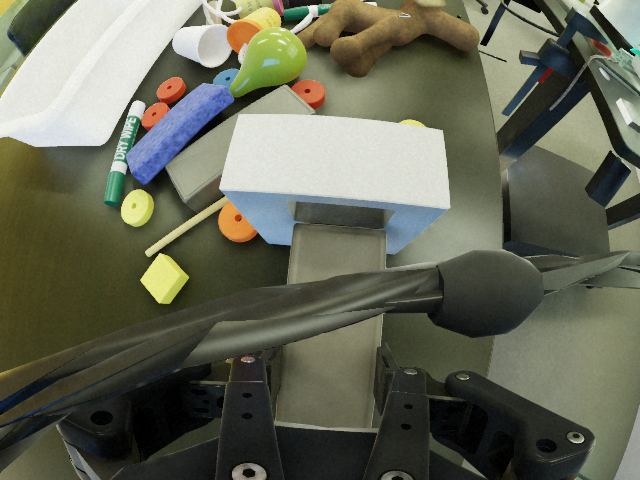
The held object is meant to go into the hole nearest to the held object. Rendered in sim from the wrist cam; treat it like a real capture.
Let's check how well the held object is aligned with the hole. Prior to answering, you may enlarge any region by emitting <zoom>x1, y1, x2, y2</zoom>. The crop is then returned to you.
<zoom>60, 120, 420, 480</zoom>
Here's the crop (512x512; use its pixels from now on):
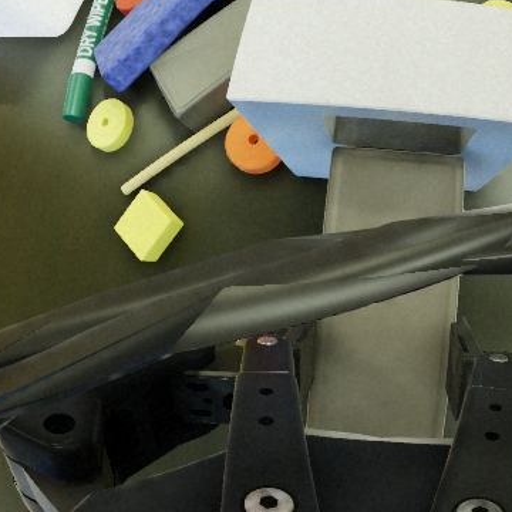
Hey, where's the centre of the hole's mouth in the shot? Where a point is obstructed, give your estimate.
(398, 136)
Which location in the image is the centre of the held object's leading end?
(396, 160)
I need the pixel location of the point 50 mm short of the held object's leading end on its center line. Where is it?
(386, 296)
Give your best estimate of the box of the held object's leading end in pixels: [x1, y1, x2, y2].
[332, 144, 465, 174]
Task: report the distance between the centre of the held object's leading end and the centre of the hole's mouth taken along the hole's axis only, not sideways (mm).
4.4 mm
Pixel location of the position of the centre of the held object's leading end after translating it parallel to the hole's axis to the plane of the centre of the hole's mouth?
(397, 149)
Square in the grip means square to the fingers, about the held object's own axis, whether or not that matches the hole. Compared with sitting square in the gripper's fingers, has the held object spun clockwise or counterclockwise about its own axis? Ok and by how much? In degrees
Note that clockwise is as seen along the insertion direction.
clockwise, 2°
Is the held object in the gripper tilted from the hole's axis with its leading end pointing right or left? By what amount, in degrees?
left, 1°
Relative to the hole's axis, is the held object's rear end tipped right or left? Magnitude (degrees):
right, 1°
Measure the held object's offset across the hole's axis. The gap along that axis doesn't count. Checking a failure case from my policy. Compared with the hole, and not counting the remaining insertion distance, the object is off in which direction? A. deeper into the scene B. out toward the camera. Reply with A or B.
A
